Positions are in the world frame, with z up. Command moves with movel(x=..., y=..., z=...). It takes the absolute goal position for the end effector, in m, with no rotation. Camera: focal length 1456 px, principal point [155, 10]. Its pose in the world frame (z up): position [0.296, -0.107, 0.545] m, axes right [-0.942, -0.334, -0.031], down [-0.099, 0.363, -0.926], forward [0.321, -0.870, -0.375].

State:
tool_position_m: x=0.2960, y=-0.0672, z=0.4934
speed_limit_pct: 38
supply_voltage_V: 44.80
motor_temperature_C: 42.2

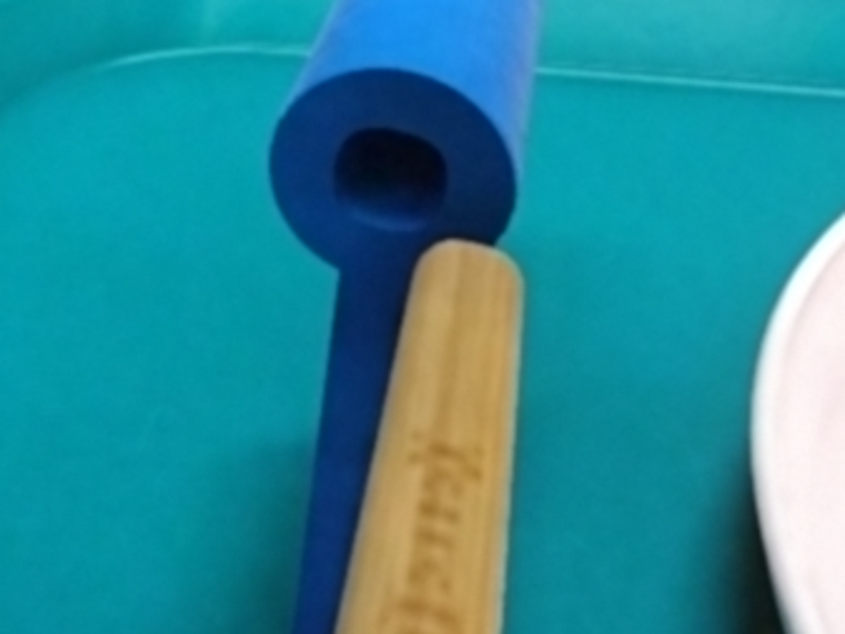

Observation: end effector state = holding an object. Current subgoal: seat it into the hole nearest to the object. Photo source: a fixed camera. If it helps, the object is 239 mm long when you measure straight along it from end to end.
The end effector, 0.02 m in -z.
movel(x=0.2960, y=-0.0672, z=0.4734)

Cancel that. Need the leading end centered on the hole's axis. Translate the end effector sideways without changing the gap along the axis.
movel(x=0.3024, y=-0.0669, z=0.4960)
